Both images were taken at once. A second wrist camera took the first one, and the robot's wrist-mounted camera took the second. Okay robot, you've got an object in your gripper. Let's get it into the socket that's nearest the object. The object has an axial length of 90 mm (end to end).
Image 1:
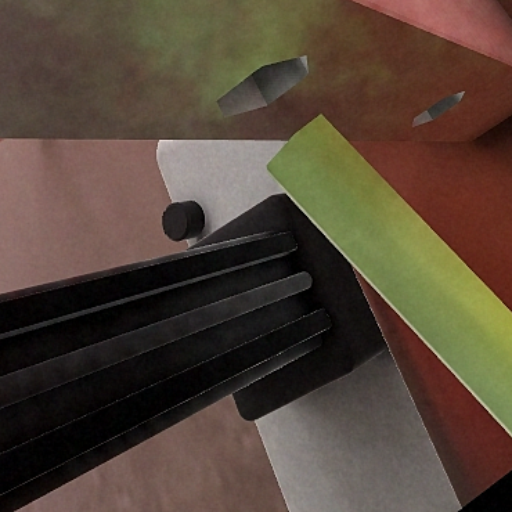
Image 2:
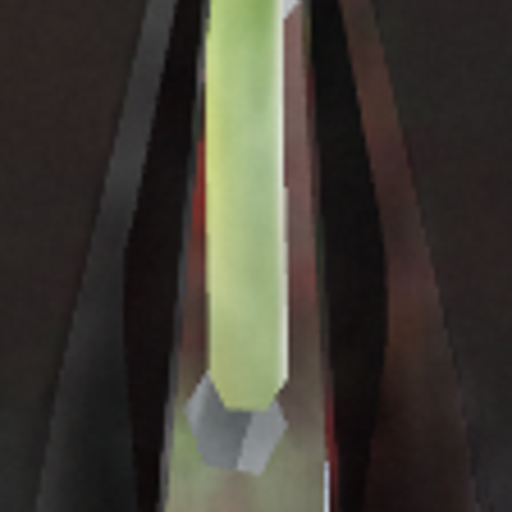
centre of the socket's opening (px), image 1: (264, 87)
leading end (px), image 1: (293, 143)
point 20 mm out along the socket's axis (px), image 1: (367, 282)
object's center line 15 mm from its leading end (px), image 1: (407, 269)
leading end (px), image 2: (248, 377)
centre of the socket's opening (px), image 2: (235, 416)
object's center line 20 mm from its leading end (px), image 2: (251, 203)
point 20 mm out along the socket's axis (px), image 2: (272, 289)
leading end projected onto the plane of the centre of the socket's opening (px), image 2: (237, 414)
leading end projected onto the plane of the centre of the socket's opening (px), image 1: (264, 88)

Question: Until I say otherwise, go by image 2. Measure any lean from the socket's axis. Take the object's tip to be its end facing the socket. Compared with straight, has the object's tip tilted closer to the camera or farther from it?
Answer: Closer to the camera.

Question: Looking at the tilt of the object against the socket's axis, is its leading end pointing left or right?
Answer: right

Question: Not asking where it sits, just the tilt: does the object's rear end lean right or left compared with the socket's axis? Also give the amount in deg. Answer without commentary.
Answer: 13° left

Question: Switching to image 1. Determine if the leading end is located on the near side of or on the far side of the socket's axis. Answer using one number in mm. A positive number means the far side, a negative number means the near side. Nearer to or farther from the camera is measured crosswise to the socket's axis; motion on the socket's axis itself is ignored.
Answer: 0.3
